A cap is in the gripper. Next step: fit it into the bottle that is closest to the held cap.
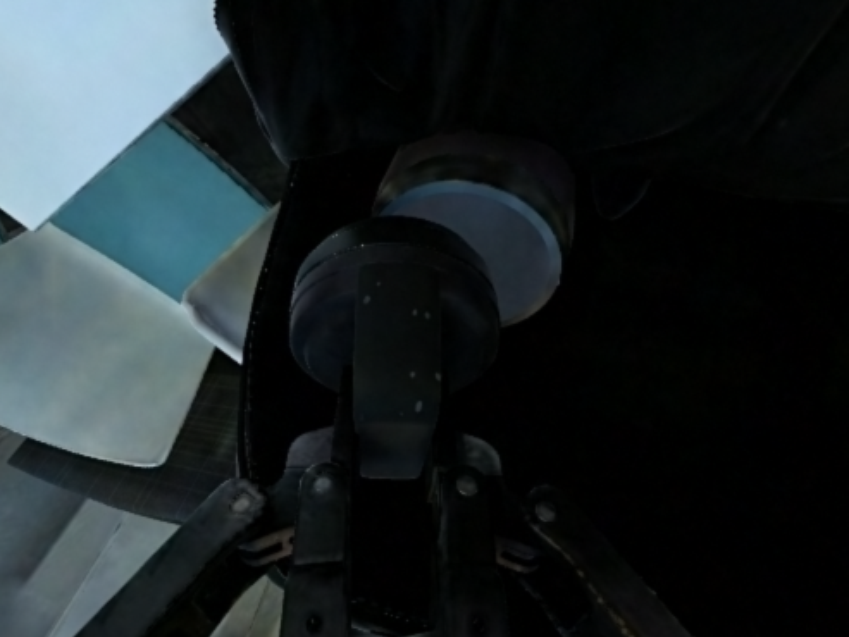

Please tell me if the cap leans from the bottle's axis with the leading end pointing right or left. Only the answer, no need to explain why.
left

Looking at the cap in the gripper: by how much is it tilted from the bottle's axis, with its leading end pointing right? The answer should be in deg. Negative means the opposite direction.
-14

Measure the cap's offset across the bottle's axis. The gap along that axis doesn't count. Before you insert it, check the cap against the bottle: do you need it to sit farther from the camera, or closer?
Closer

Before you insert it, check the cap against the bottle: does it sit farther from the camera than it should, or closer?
Farther
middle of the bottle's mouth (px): [458, 269]
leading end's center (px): [395, 286]
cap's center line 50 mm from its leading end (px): [393, 397]
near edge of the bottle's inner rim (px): [487, 195]
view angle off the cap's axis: 48°
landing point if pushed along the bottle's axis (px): [402, 265]
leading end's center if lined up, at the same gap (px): [453, 291]
